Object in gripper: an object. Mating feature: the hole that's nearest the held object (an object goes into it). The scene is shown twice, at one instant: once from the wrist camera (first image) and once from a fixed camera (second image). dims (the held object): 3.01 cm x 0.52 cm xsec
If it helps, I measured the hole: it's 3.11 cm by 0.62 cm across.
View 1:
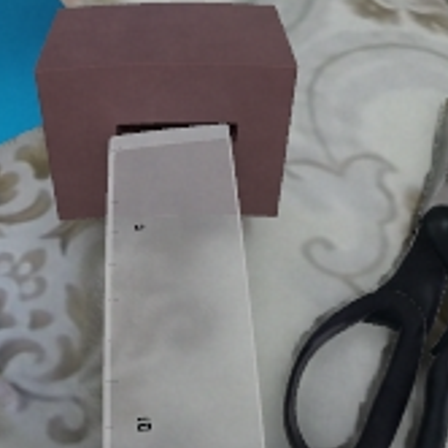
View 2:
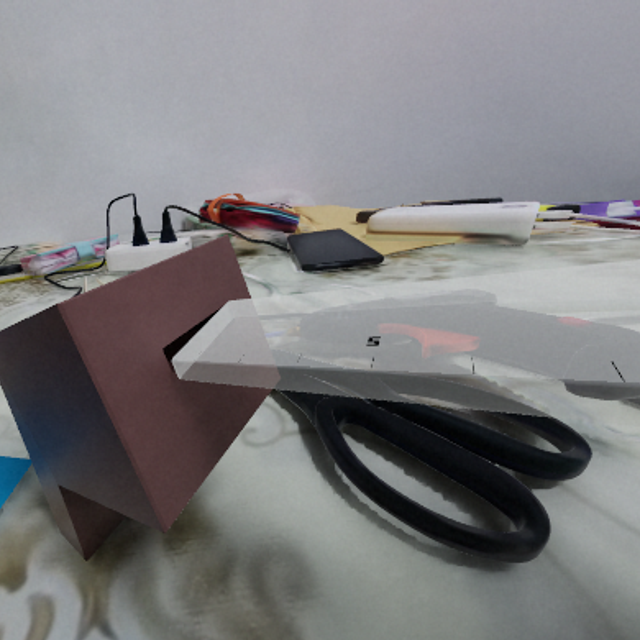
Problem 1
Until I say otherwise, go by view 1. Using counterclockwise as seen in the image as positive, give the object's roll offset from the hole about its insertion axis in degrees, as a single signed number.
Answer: 7
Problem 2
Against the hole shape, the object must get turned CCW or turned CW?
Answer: CW
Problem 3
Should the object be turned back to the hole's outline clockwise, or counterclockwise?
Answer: clockwise
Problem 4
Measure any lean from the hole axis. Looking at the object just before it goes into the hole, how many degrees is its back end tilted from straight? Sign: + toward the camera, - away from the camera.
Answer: -8°
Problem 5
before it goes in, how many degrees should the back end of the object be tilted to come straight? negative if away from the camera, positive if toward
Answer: +8°
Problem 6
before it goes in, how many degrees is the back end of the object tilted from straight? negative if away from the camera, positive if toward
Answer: -8°
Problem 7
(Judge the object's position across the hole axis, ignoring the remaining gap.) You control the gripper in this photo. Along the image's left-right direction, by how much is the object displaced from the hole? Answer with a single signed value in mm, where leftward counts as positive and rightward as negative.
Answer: +1.9 mm
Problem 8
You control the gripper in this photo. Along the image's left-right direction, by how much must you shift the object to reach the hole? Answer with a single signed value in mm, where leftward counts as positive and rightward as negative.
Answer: -1.9 mm
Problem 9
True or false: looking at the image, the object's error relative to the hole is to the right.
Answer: False
